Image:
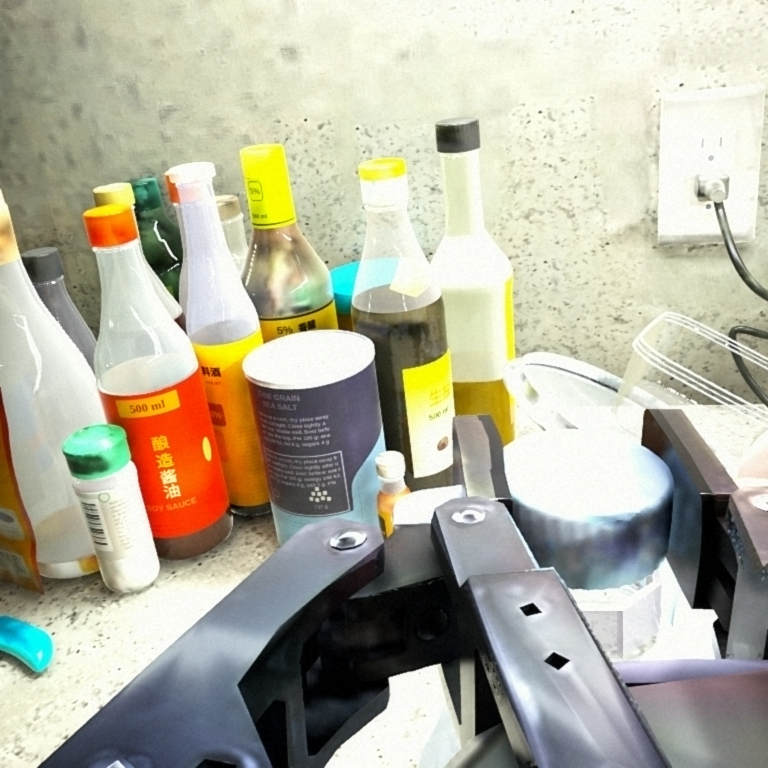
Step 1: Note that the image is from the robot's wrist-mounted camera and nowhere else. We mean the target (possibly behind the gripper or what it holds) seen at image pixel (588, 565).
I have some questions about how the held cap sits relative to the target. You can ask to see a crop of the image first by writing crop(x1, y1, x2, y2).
crop(490, 390, 760, 660)
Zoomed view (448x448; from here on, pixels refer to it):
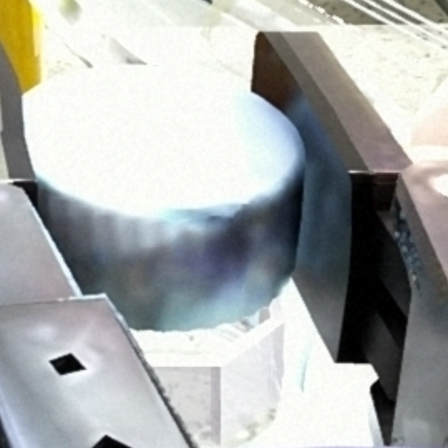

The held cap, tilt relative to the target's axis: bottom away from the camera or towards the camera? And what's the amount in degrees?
towards, 1°

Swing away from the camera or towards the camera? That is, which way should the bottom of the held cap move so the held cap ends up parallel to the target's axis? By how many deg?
away, 1°

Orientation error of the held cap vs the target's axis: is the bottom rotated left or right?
left

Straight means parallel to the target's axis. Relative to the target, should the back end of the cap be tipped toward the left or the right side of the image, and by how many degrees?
Toward the left side, 4 degrees

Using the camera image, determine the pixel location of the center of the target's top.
(163, 290)

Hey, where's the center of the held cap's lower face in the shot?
(142, 242)

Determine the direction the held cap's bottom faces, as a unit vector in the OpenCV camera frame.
[0.04, 0.91, 0.42]

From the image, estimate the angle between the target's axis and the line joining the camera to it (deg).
53°

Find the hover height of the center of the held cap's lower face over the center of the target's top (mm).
7 mm

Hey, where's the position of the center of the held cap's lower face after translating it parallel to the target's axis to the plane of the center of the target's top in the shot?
(143, 291)

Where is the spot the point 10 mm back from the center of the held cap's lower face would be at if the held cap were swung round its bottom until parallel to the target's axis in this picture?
(141, 166)
